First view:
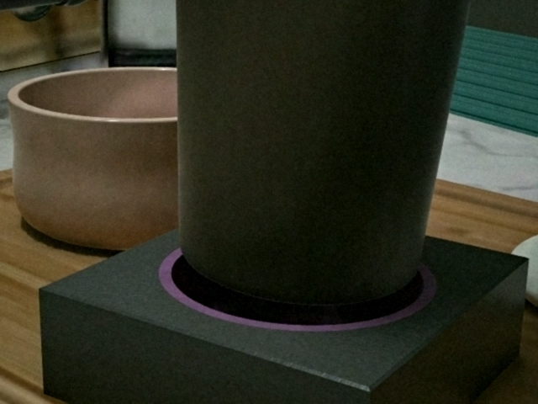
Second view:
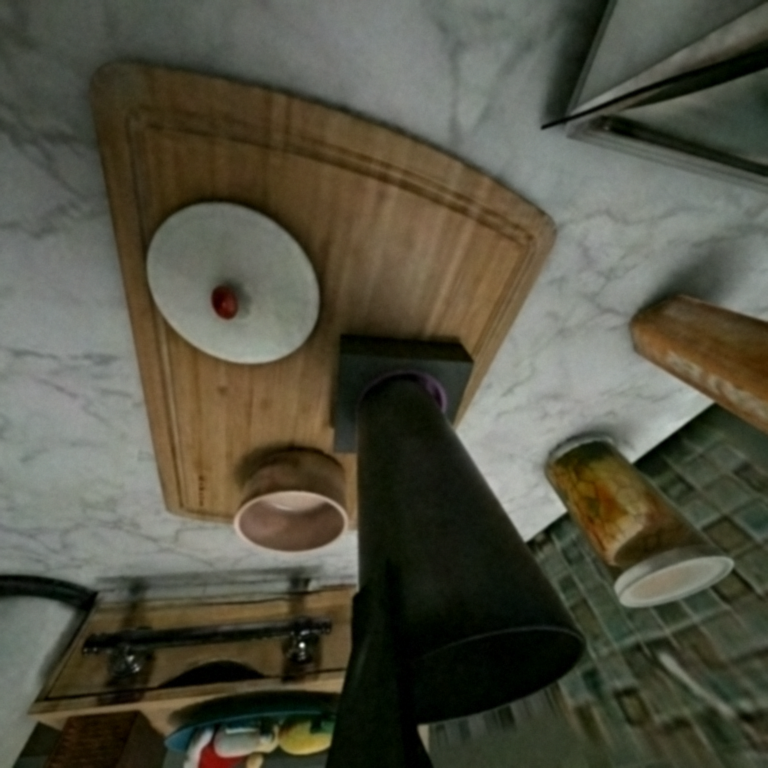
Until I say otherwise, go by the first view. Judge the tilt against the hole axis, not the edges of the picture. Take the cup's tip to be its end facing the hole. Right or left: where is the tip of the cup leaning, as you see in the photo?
left

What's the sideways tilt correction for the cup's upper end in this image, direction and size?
Left, 3°

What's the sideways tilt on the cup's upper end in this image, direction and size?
Right, 3°

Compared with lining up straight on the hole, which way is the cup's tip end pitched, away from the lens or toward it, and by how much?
Away from the lens, 3°

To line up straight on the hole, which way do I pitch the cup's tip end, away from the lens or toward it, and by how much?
Toward the lens, 3°

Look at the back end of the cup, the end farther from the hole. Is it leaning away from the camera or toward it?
Toward it

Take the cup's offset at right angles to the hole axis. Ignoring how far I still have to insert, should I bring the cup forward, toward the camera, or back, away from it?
I should bring it forward.

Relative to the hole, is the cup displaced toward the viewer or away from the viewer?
Away from the viewer
